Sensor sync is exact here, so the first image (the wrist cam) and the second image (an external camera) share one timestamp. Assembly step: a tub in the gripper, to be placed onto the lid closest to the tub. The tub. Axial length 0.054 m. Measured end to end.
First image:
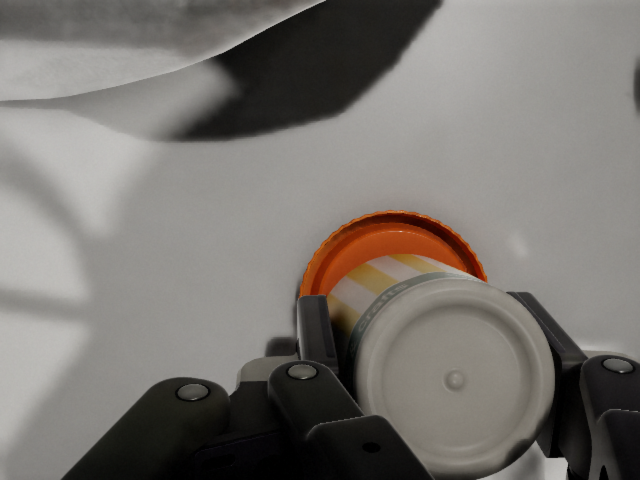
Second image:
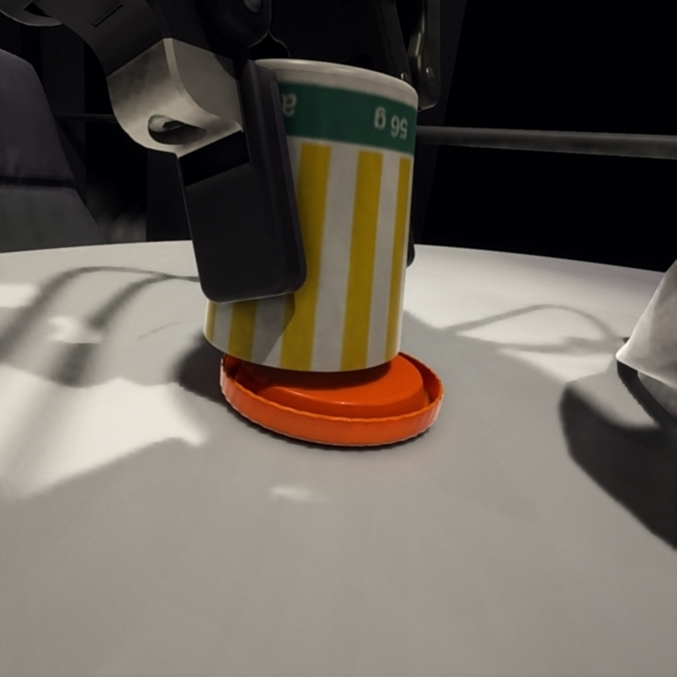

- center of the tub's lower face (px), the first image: (403, 343)
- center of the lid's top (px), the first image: (396, 307)
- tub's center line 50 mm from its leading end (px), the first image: (452, 377)
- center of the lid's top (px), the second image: (334, 362)
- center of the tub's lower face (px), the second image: (303, 333)
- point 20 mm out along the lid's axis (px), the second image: (346, 278)
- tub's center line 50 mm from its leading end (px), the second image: (325, 104)
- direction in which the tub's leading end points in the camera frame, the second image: [-0.11, 0.94, 0.32]
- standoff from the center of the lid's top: 4.7 mm
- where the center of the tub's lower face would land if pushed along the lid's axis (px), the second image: (301, 351)
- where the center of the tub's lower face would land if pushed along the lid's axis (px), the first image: (400, 341)
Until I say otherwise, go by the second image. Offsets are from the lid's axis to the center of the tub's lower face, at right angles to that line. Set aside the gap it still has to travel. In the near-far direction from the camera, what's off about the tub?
It's too far from the camera.
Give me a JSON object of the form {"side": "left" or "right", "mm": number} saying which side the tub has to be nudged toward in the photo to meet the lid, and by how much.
{"side": "right", "mm": 8.1}
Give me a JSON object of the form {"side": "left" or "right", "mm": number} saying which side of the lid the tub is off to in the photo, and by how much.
{"side": "left", "mm": 8.1}
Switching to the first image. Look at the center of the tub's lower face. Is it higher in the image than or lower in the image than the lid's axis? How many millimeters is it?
lower, 9.0 mm
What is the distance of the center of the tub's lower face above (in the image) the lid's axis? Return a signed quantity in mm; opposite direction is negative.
-9.0
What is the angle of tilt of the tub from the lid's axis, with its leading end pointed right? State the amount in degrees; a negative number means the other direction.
-1
